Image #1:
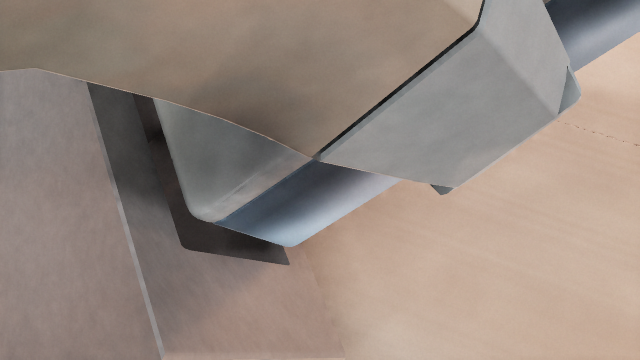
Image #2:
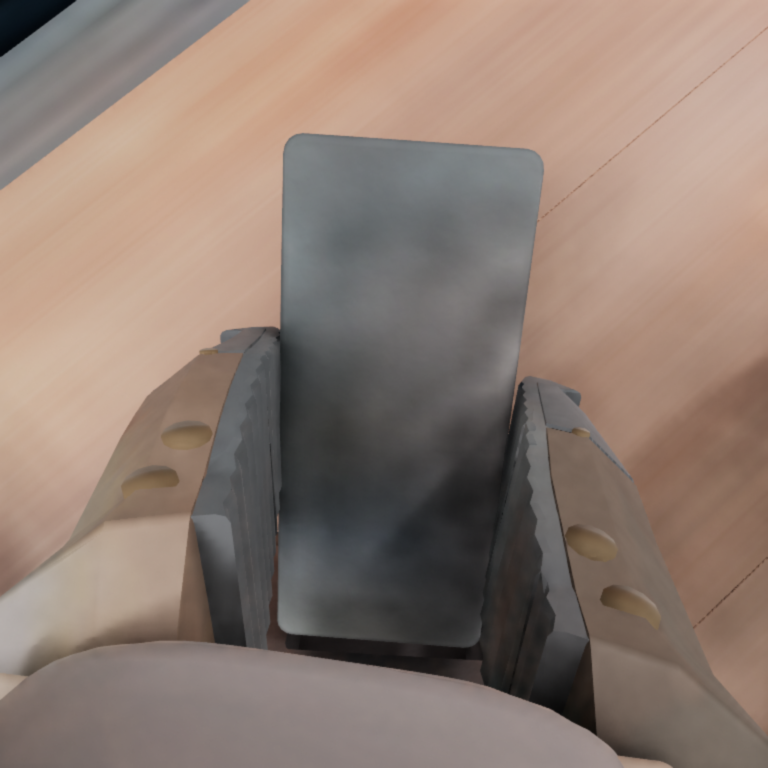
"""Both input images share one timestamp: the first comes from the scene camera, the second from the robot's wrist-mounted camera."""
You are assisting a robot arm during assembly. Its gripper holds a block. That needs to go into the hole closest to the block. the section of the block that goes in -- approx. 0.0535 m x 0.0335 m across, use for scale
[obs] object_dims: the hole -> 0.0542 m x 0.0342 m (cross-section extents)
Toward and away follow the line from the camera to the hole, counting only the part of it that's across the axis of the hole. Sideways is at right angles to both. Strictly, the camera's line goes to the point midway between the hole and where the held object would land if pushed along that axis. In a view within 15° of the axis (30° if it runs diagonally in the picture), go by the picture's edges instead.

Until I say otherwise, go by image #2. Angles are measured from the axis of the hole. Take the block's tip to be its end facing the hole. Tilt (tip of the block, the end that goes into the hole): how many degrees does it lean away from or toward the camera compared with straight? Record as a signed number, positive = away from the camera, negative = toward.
-5°

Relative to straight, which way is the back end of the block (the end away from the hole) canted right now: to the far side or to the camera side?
Far side

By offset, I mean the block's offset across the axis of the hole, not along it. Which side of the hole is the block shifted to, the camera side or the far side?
The camera side, 0.6 mm.

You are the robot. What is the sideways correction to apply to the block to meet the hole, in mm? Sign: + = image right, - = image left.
+2.3 mm
